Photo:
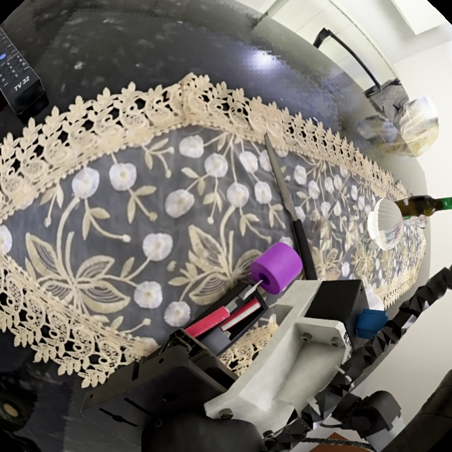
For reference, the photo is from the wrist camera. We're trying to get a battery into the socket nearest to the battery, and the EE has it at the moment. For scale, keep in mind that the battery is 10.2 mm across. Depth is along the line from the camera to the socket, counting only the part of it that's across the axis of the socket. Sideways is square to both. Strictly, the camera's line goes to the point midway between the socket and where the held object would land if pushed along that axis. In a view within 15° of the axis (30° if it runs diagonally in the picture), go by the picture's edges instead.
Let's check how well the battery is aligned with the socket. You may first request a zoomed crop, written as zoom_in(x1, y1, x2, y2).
zoom_in(170, 250, 300, 380)
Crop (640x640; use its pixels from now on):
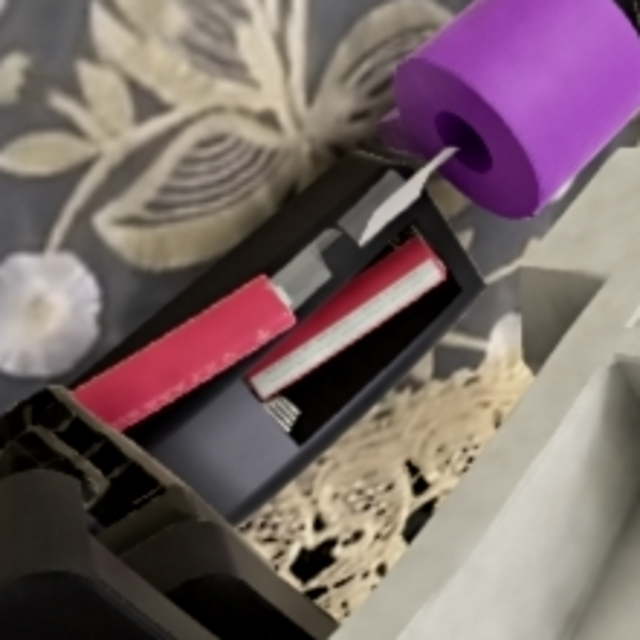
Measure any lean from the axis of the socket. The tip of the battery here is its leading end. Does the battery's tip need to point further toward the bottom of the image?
No
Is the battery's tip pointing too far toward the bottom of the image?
Yes
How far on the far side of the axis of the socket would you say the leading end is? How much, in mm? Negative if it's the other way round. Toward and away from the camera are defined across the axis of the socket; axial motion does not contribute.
-1.7
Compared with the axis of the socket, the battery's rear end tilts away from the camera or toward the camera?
away
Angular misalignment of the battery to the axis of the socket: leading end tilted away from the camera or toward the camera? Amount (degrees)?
12 deg toward
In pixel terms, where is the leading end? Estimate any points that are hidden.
[286, 294]
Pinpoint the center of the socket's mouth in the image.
[463, 142]
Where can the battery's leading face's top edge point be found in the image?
[269, 270]
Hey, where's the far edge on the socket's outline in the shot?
[451, 153]
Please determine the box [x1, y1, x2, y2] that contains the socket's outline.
[434, 110, 492, 173]
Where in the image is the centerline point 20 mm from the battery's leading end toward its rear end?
[189, 355]
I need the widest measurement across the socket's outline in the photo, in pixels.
79
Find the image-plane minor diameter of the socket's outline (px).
33
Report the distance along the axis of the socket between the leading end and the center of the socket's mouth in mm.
44.8 mm
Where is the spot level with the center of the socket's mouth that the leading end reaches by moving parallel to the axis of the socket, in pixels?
[466, 140]
